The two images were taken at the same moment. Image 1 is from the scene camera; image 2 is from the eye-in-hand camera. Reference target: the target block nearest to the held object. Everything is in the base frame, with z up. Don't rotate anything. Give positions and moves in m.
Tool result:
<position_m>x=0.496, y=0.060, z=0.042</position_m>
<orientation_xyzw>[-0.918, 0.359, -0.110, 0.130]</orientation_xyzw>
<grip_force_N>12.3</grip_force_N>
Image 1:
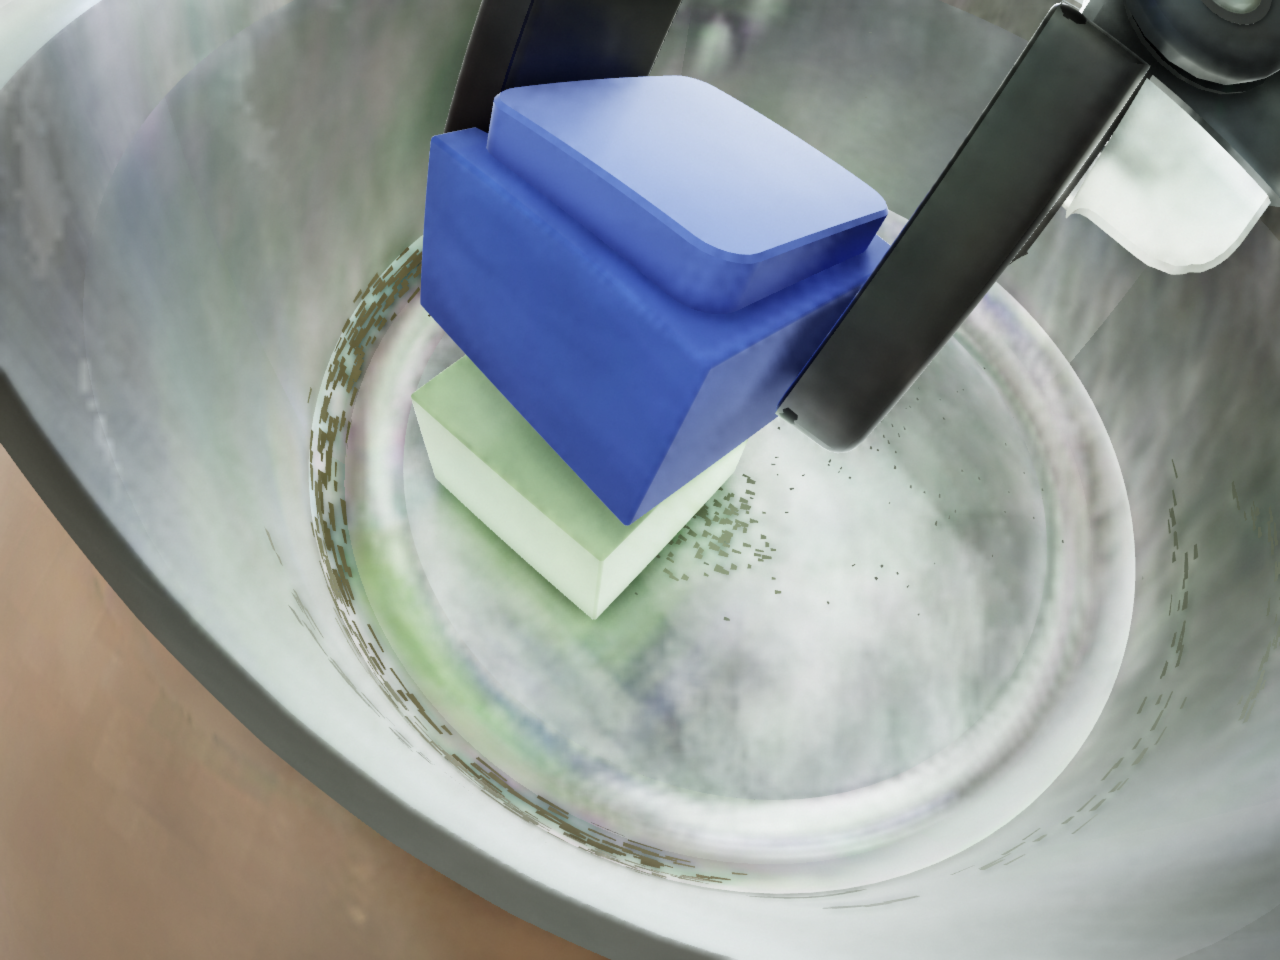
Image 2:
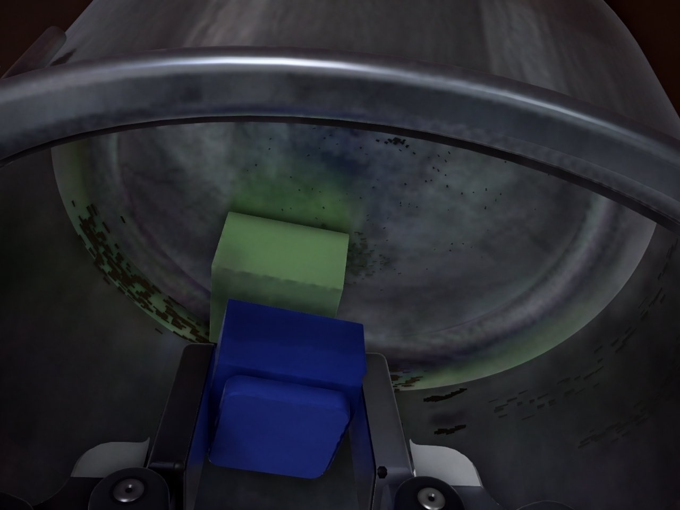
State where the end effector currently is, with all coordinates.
x=0.496, y=0.060, z=0.042

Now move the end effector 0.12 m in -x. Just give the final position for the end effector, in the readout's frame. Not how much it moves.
x=0.376, y=0.060, z=0.042

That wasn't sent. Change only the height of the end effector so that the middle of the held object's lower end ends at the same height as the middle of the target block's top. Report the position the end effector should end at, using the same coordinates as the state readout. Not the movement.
x=0.496, y=0.060, z=0.031

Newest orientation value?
[-0.918, 0.359, -0.110, 0.130]
